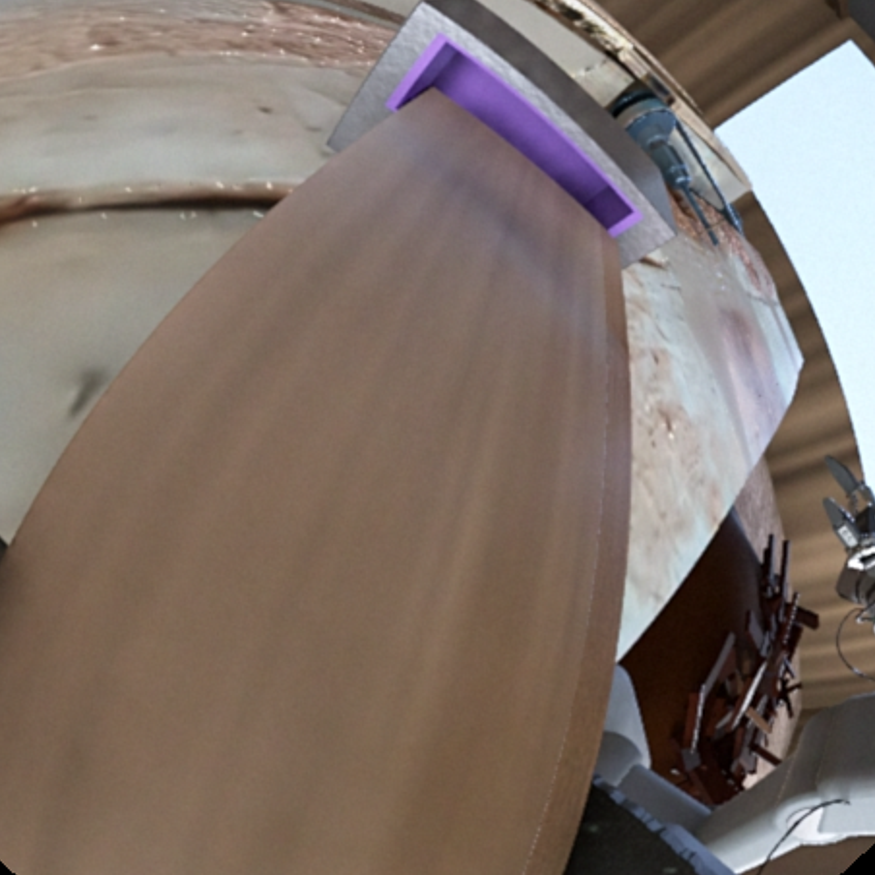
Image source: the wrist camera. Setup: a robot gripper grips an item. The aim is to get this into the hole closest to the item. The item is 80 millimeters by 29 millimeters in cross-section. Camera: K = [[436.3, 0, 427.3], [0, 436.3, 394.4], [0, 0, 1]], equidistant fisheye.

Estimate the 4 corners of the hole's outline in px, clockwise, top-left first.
(446, 40), (634, 211), (571, 255), (395, 108)
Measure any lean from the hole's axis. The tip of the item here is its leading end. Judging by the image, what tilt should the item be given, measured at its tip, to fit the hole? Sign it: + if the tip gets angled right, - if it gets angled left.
1.5°
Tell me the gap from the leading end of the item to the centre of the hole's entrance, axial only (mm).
2.2 mm
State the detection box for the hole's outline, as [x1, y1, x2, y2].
[395, 40, 634, 255]
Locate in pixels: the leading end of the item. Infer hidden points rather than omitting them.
(505, 191)
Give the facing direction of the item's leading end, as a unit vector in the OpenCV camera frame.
[0.27, -0.75, 0.60]
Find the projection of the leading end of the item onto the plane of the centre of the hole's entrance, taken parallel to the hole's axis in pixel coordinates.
(506, 188)
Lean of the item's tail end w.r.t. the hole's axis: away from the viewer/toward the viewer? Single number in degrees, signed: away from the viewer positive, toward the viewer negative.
-3.5
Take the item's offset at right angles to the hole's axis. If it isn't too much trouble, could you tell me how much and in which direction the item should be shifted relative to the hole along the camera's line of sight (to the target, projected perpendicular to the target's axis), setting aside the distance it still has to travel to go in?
14.1 mm toward the camera
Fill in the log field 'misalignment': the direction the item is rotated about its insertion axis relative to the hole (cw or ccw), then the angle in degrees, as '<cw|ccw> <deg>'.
ccw 2.0
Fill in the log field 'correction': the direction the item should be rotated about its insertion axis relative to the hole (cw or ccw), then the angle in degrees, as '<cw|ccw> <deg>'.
cw 2.0
